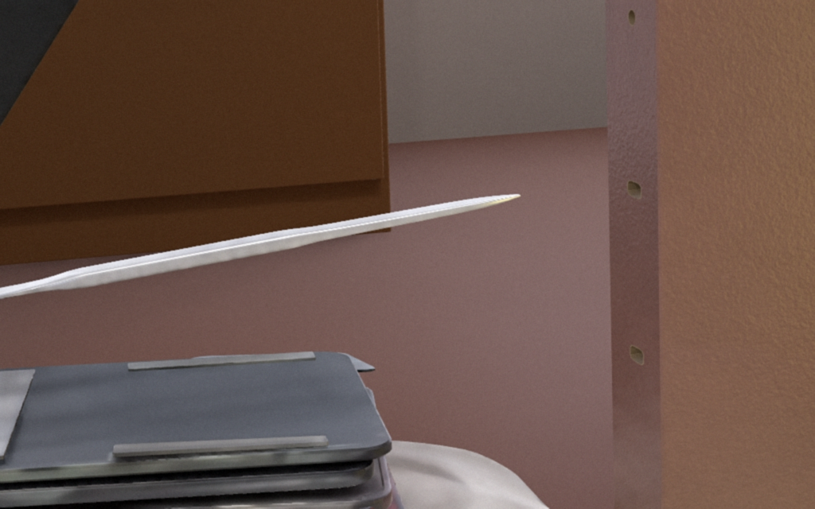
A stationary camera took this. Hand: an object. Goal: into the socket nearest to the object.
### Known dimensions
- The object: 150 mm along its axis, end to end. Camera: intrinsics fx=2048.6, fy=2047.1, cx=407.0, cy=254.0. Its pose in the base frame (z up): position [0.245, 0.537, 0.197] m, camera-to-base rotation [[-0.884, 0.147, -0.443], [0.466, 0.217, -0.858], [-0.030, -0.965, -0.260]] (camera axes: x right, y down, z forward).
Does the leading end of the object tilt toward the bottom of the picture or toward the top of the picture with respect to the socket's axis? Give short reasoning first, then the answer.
Leading end at [520, 195]
50 mm back along its center line: [299, 237]
If it were straight, that would be at [299, 220]
The difference has a component of 16.4 px toward the bottom of the picture
At about 4.76 px/mm, that's 16.4 / 4.76 = 3.4 mm
Its tail end leans asin(3.4 / 50) = 4° that way, so its leading end points toward the top of the picture
=> up

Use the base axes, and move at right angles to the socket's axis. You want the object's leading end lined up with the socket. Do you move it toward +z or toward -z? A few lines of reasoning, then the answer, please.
Move toward the bottom of the picture ≈ 1.6 mm, along [0.04, 0.25, -0.97]
Move further from the camera ≈ -2.3 mm, along [-0.14, -0.96, -0.25]
z: 1.6 × -0.97 + -2.3 × -0.25 = -1.0 mm
=> -z

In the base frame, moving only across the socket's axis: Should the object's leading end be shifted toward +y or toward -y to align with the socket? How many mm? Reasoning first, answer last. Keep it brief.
Move toward the bottom of the picture ≈ 1.6 mm, along [0.04, 0.25, -0.97]
Move further from the camera ≈ -2.3 mm, along [-0.14, -0.96, -0.25]
y: 1.6 × 0.25 + -2.3 × -0.96 = 2.6 mm
=> 2.6 mm +y

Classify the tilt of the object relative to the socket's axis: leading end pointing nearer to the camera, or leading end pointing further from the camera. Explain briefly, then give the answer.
If it were straight, the object would be seen about 68° from end-on
It's seen about 70° from end-on
Its tail end leans 70 - 68 = 2° further from the camera, so its leading end points nearer to the camera
=> nearer

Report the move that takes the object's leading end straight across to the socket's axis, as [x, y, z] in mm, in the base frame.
[0.4, 2.6, -1.0]

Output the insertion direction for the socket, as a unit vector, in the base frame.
[-0.99, 0.14, 0.00]

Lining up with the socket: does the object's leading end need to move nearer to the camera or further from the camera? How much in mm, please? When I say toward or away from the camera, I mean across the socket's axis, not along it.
2.3 mm nearer
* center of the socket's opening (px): [634, 189]
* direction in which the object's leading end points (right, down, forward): [0.94, -0.18, 0.28]
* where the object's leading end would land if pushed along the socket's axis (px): [629, 182]
